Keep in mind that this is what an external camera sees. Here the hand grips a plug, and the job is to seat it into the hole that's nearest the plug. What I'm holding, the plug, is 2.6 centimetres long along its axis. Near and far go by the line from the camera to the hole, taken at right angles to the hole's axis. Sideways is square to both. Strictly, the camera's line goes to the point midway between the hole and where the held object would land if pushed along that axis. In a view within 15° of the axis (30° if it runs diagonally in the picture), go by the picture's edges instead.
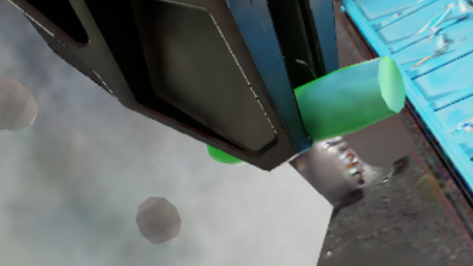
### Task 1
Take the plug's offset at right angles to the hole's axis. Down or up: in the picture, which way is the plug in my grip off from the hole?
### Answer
up

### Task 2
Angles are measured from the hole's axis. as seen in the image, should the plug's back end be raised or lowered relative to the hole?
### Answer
it should be raised.

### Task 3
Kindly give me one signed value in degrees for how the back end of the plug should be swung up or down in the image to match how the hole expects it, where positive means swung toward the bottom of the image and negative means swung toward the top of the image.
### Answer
-10°

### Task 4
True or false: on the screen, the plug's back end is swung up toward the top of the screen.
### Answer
False
